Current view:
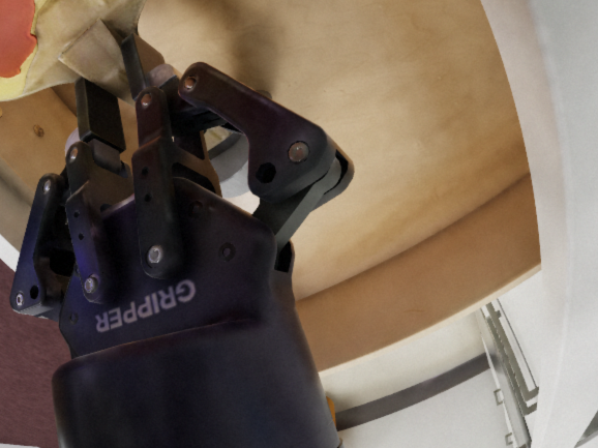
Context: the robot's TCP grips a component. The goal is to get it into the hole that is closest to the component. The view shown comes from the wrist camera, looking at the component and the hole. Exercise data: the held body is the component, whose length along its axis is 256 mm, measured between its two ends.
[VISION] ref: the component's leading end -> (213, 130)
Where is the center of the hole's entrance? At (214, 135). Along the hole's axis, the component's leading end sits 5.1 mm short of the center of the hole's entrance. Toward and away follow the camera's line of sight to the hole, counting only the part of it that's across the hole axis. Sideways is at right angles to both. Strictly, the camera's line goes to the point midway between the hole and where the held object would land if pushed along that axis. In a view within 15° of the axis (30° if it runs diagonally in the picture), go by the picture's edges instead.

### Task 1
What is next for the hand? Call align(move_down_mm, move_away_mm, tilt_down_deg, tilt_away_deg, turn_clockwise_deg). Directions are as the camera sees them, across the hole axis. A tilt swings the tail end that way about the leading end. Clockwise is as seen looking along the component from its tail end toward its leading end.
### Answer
align(2.0, 1.6, 1, -1, 0)
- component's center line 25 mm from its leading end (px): (187, 110)
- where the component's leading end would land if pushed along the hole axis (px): (217, 133)
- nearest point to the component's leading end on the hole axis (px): (209, 131)
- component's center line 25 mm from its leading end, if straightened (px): (187, 111)
